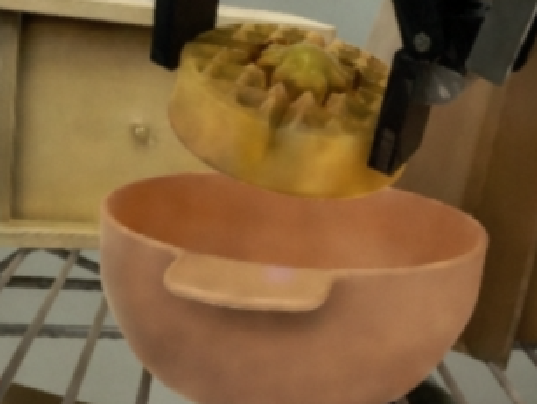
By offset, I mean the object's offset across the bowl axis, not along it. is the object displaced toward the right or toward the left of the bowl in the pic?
toward the left

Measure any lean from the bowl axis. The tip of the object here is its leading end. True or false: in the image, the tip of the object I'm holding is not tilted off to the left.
False

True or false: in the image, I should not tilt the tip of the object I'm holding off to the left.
True

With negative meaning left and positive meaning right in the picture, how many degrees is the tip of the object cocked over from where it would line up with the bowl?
-8°

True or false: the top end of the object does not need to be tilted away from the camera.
False
